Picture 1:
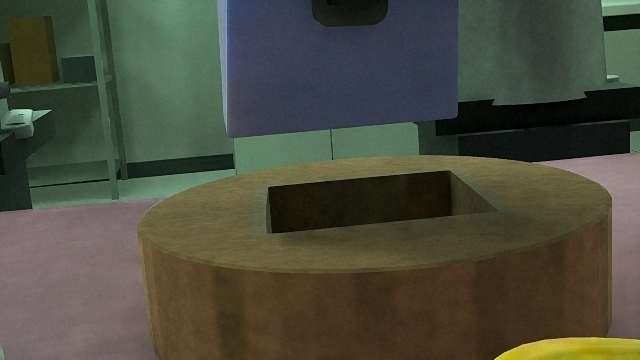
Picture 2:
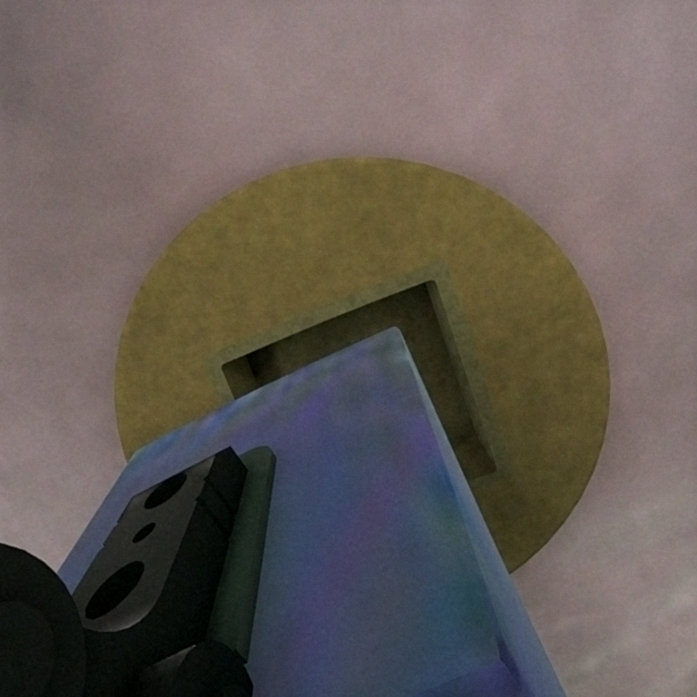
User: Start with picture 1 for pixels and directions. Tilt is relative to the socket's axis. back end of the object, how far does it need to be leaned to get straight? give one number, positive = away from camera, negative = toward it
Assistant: +5°
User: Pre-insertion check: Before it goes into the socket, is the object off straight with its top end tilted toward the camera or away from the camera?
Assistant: Its top end is tilted 5° toward the camera.
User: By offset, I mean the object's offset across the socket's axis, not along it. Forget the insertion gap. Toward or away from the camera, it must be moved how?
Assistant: Away from the camera
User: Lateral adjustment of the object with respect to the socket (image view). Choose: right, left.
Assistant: Right
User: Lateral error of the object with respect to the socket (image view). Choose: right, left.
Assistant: Left
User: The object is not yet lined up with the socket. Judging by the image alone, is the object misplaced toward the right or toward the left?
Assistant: Toward the left
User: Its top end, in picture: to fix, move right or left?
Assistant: left
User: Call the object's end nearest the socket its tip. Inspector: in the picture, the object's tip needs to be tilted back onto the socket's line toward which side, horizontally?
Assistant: Right
